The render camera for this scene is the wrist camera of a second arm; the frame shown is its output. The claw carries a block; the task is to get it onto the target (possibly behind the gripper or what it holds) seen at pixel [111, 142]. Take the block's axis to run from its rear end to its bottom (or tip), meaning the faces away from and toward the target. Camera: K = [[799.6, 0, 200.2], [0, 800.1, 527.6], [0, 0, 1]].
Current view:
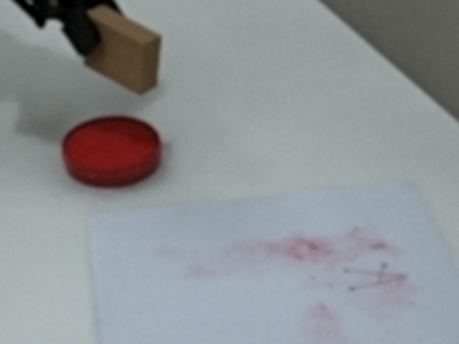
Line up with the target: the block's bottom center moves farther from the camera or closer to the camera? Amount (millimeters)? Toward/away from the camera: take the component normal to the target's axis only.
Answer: Closer, 7.5 mm
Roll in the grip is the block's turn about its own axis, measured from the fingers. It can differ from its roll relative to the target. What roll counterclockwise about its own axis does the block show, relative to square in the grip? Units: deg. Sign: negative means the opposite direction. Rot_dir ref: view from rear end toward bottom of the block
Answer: -1
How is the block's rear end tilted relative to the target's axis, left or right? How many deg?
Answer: Right, 9°
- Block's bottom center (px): [120, 76]
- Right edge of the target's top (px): [160, 137]
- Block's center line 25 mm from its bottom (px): [122, 32]
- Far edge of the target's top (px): [108, 116]
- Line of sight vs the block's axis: 63°
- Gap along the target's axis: 36.5 mm
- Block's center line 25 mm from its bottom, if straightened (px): [115, 31]
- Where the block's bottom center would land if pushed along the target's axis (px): [126, 134]
